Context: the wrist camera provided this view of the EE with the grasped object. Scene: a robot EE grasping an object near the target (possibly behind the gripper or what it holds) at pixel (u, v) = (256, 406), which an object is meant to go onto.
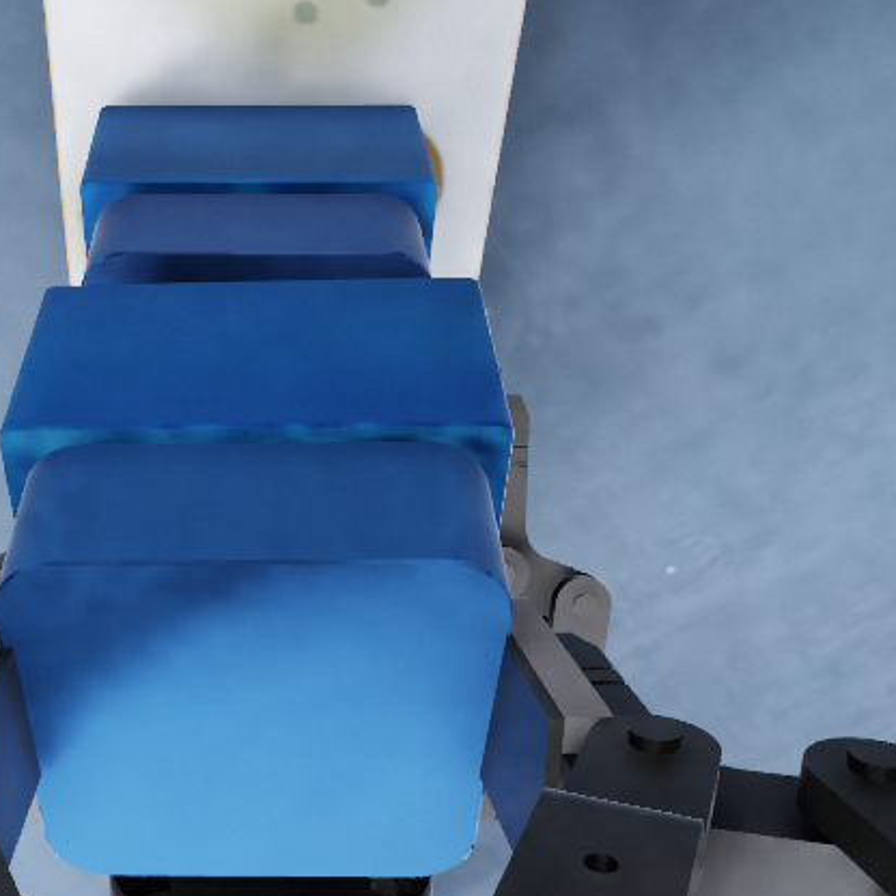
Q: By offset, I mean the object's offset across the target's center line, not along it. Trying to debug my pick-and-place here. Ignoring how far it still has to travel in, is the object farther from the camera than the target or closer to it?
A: Closer

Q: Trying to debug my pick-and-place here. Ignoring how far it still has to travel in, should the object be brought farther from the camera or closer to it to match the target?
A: Farther

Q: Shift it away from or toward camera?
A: Away

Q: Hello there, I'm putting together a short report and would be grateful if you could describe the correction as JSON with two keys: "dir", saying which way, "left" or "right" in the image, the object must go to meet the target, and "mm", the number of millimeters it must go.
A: {"dir": "left", "mm": 1.3}

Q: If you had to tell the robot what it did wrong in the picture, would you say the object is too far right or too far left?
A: I'd say it's too far right.

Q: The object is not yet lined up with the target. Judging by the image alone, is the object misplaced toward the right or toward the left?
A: Toward the right
